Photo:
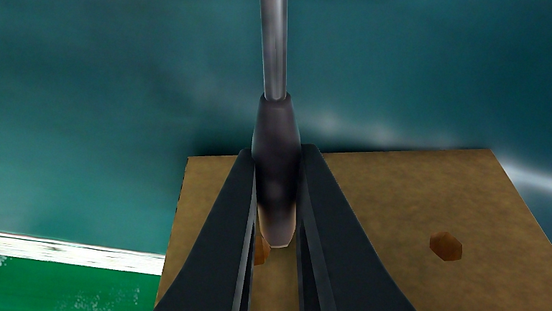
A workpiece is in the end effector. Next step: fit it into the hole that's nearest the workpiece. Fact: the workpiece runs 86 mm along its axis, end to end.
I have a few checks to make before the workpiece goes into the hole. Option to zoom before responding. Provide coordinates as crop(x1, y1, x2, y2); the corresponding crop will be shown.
crop(220, 140, 370, 290)
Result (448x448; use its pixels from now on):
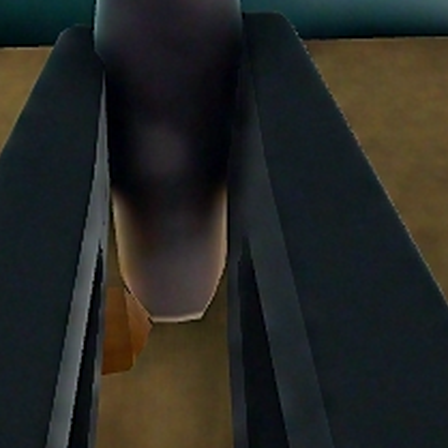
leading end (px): (173, 286)
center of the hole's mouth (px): (102, 330)
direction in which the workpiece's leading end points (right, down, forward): [0.01, 0.65, 0.76]
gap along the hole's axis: 11.0 mm
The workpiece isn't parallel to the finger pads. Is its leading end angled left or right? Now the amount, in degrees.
right, 2 degrees
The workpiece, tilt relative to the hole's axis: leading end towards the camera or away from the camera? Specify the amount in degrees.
0 degrees
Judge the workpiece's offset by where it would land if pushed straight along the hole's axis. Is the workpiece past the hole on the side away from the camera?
No
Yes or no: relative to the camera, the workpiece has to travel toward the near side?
No
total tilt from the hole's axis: 1 degree
